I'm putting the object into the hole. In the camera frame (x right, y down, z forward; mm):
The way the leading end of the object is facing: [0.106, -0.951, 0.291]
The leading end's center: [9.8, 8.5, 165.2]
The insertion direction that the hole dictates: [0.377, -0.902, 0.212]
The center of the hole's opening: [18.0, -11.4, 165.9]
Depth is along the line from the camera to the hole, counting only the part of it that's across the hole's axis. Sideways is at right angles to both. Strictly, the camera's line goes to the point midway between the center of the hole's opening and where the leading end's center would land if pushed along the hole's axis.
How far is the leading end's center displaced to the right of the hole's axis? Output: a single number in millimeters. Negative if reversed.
-0.2
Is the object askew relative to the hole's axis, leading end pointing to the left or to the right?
left
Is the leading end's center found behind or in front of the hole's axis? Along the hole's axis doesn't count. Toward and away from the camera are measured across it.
behind
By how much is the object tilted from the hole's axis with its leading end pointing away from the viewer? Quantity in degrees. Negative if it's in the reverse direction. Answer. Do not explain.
4
